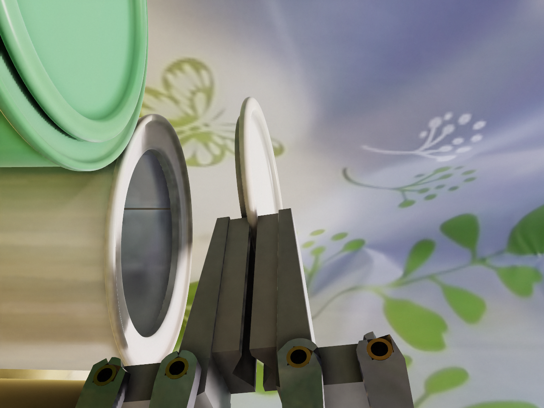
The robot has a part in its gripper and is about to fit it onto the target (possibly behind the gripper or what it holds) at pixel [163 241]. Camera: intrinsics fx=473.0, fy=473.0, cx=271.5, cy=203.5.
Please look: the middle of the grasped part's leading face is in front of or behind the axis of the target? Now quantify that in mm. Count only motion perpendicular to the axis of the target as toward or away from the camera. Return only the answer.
17 mm behind

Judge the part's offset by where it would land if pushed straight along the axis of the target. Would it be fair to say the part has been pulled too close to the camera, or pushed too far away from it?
pushed

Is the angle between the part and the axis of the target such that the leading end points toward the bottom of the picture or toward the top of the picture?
down

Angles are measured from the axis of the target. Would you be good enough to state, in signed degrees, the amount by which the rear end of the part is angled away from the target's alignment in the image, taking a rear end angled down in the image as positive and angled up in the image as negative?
-7.8°

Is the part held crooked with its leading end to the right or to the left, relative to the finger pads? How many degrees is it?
89.7° left

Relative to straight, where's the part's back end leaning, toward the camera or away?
It's leaning toward the camera.
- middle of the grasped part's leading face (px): (255, 198)
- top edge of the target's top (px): (165, 115)
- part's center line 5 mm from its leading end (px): (266, 196)
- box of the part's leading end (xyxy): [234, 114, 271, 281]
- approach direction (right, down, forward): [-1.00, 0.00, 0.07]
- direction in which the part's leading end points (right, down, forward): [-0.98, 0.14, 0.14]
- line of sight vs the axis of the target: 73.4°
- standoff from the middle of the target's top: 36 mm
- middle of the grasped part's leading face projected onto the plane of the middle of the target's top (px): (175, 198)
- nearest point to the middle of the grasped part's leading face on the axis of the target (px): (251, 242)
